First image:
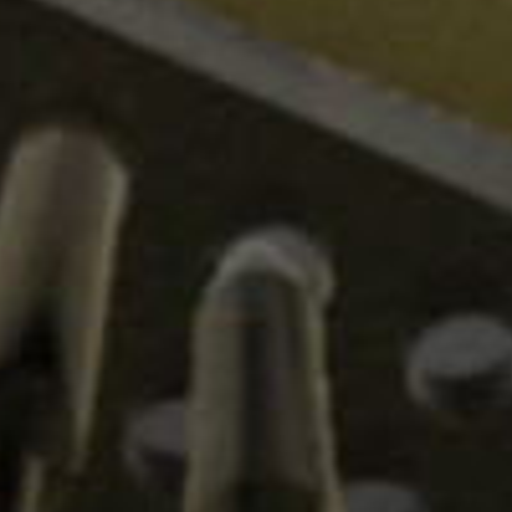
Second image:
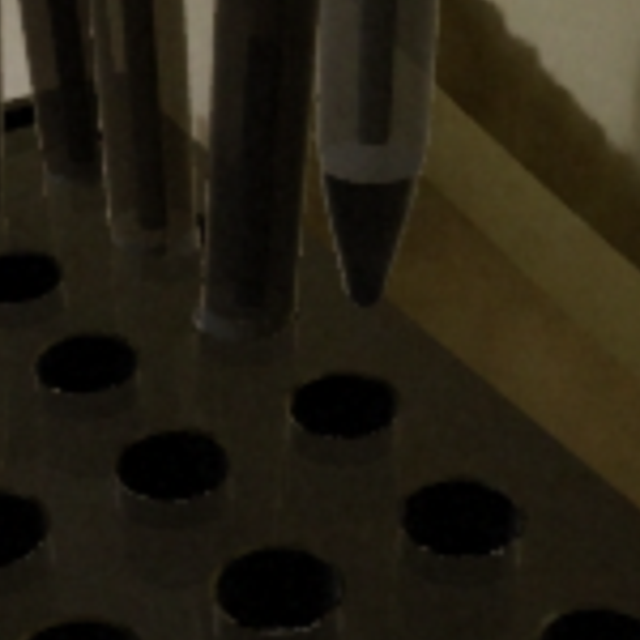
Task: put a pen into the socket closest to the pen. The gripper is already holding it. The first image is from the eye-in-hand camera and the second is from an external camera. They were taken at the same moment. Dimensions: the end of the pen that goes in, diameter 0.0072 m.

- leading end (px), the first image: x=255, y=257
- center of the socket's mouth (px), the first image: x=271, y=283
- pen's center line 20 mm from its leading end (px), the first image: x=258, y=345
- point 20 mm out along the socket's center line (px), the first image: x=278, y=374
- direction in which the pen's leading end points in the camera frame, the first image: [0.07, -0.49, 0.87]
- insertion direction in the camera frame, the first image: [0.06, -0.50, 0.86]
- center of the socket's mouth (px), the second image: x=343, y=404
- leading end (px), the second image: x=364, y=301
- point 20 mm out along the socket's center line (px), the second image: x=350, y=225
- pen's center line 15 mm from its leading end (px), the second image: x=371, y=160
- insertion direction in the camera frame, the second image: [0.03, 0.75, 0.66]
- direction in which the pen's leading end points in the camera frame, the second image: [0.03, 0.77, 0.64]
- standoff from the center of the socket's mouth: 8.3 mm
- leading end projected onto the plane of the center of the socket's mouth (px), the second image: x=361, y=371
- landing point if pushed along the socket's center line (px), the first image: x=253, y=222
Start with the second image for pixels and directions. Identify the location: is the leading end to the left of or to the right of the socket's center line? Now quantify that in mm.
1.7 mm right
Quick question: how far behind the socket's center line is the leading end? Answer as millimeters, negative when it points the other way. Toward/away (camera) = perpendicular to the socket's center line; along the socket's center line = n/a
6.0
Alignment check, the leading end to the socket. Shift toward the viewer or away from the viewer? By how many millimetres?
6.0 mm toward
